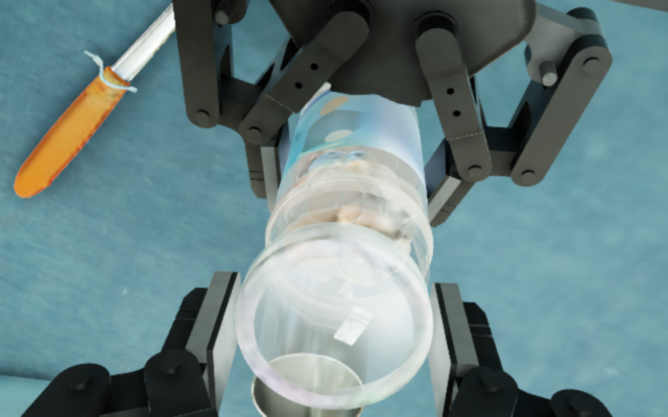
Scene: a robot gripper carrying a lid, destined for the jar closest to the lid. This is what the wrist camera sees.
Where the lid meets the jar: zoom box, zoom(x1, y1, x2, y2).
zoom(260, 137, 540, 417)
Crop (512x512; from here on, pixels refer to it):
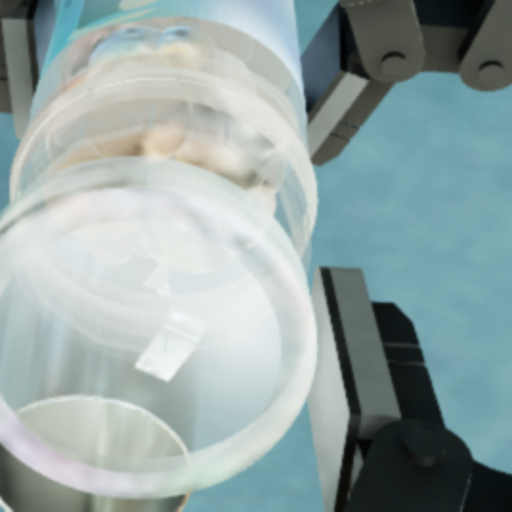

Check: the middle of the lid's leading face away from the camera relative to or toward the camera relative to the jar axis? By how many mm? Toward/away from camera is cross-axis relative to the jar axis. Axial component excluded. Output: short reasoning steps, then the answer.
Leading end at (136, 315), jar at (154, 248)
Gap along the axis ≈ 14.3 mm
Pushed straight on, it lands at (141, 261)
Its miss has a component of 13.7 px away from the camera
Scale that way ≈ 4.68 px/mm
Offset = 13.7 / 4.68 = 2.9 mm
Final answer: Away, 2.9 mm

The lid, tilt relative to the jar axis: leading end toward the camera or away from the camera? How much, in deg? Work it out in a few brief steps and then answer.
If it were straight, the lid would be seen about 40° from end-on
It's seen about 30° from end-on
Its rear end leans 40 - 30 = 10° toward the camera, so its leading end points away from the camera
Final answer: Away, 10°

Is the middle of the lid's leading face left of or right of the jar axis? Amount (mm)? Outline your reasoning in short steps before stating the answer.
Leading end at (136, 315), jar at (154, 248)
Gap along the axis ≈ 14.3 mm
Pushed straight on, it lands at (141, 261)
Its miss has a component of 11.6 px left
Scale that way ≈ 5.86 px/mm
Offset = 11.6 / 5.86 = 2.0 mm
Final answer: Left, 2.0 mm
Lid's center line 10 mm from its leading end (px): (134, 348)
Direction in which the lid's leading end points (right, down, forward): [0.04, -0.36, 0.93]
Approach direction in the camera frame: [0.06, -0.51, 0.86]
